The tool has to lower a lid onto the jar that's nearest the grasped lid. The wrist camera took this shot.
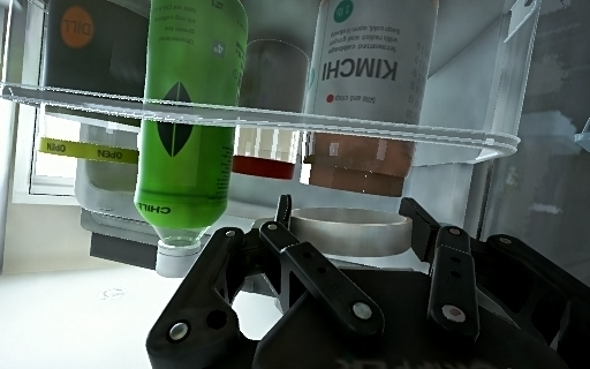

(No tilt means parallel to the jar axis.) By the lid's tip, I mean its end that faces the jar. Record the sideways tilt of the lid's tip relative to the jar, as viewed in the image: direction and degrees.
Left, 7°
